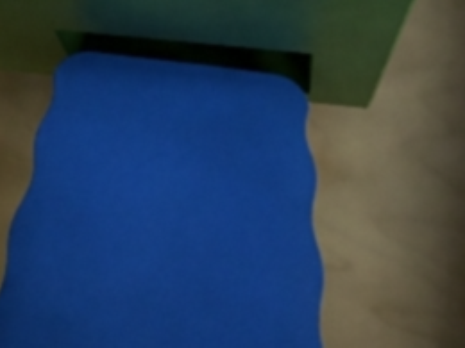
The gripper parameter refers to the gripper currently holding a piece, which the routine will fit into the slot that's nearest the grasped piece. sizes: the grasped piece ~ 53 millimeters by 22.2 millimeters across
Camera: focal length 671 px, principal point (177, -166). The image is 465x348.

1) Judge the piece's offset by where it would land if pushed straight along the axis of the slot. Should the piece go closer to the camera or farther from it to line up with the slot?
Closer
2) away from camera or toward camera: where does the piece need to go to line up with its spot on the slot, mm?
toward camera, 5.6 mm
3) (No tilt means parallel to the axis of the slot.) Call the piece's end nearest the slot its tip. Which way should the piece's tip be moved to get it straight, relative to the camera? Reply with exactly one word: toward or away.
toward
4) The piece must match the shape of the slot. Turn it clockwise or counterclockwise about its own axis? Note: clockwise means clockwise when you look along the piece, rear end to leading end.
counterclockwise
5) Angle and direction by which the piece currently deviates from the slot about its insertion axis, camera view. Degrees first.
7.1° clockwise
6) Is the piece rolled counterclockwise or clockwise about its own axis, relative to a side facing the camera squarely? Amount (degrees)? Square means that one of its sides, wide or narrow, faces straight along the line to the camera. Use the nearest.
clockwise, 0.7 degrees
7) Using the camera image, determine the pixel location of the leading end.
(181, 92)
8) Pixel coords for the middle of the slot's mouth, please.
(185, 62)
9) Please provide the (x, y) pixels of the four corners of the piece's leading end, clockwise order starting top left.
(75, 45), (297, 75), (280, 136), (76, 108)
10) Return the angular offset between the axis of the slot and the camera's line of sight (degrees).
70.0 degrees
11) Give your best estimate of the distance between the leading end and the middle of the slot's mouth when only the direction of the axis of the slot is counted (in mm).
4.6 mm
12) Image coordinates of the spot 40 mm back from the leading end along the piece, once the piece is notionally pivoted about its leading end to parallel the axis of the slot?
(154, 315)
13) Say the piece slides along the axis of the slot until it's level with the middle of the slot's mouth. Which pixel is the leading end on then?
(184, 71)
